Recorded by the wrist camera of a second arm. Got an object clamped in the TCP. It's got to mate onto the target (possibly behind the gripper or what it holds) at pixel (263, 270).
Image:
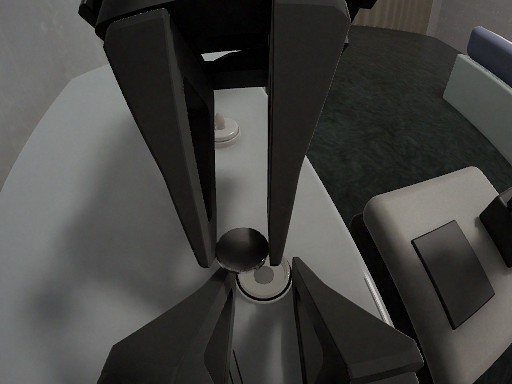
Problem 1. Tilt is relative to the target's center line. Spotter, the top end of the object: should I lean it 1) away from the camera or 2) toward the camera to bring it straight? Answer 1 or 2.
2

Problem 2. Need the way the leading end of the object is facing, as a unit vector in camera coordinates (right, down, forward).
[0.05, 0.72, 0.69]

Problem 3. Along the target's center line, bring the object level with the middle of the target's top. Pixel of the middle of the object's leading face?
x=248, y=275

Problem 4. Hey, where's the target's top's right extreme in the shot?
x=289, y=266

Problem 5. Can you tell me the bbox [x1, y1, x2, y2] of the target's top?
[237, 247, 289, 295]

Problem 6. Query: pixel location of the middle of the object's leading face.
x=242, y=252

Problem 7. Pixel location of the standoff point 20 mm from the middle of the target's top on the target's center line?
x=262, y=253

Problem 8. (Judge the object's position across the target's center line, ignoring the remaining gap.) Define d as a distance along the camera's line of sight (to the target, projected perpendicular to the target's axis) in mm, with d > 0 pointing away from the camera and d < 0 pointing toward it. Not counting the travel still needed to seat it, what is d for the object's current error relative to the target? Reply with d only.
-1.4
